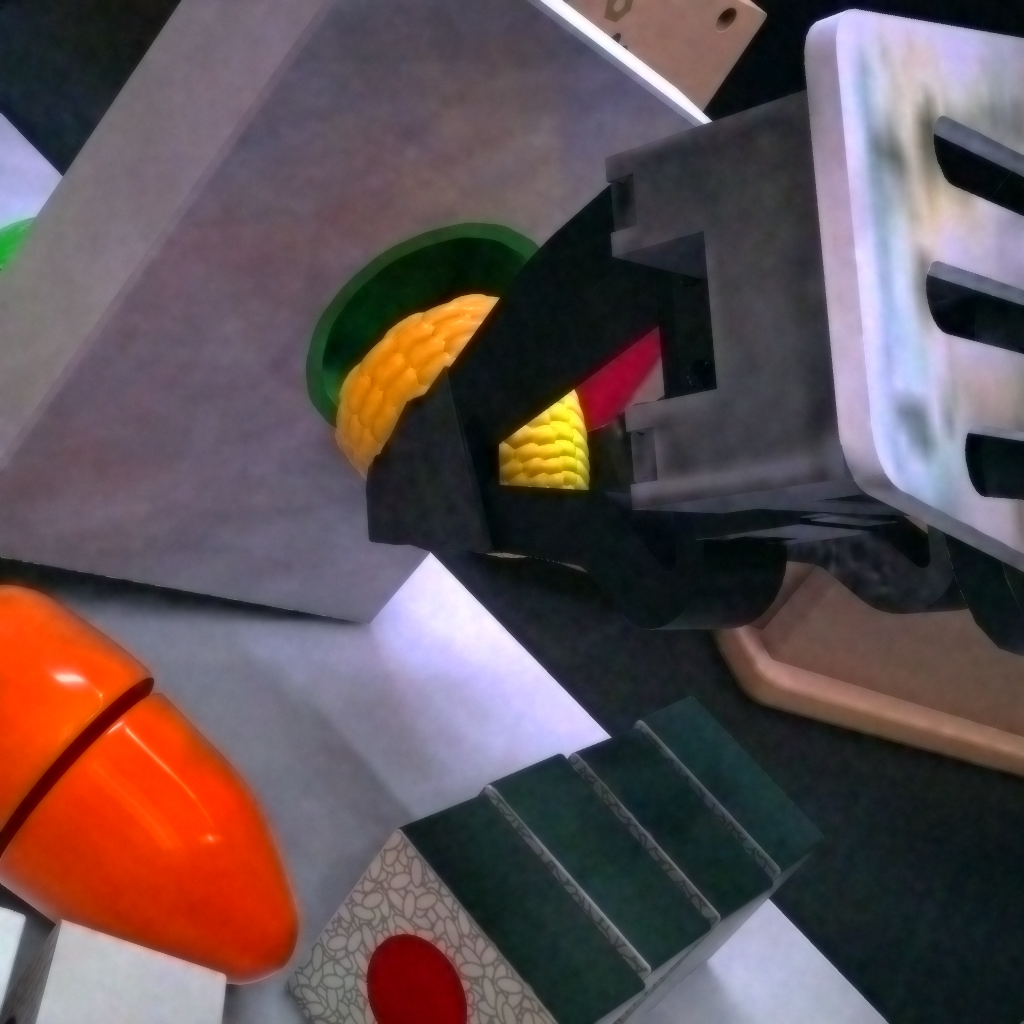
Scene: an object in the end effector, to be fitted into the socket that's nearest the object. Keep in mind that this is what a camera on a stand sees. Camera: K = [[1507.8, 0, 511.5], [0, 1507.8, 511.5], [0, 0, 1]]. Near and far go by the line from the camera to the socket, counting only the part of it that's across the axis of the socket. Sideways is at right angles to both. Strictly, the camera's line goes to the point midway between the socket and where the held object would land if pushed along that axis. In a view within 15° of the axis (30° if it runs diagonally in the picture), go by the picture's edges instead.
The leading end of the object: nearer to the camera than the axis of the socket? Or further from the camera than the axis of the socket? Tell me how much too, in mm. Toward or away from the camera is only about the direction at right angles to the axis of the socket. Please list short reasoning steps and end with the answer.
Leading end at (439, 385), socket at (432, 334)
Gap along the axis ≈ 7.3 mm
Pushed straight in, it lands at (419, 359)
Its miss has a component of 12.0 px further from the camera
Scale that way ≈ 3.69 px/mm
Offset = 12.0 / 3.69 = 3.3 mm
=> 3.3 mm further
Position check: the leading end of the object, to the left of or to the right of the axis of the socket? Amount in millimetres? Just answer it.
4.3 mm left
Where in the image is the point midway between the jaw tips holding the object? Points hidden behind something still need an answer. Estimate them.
(456, 491)
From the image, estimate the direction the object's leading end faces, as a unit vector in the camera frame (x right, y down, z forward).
[-0.51, -0.68, 0.53]
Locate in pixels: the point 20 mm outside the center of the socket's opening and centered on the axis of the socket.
(488, 407)
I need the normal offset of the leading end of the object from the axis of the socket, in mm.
5.4
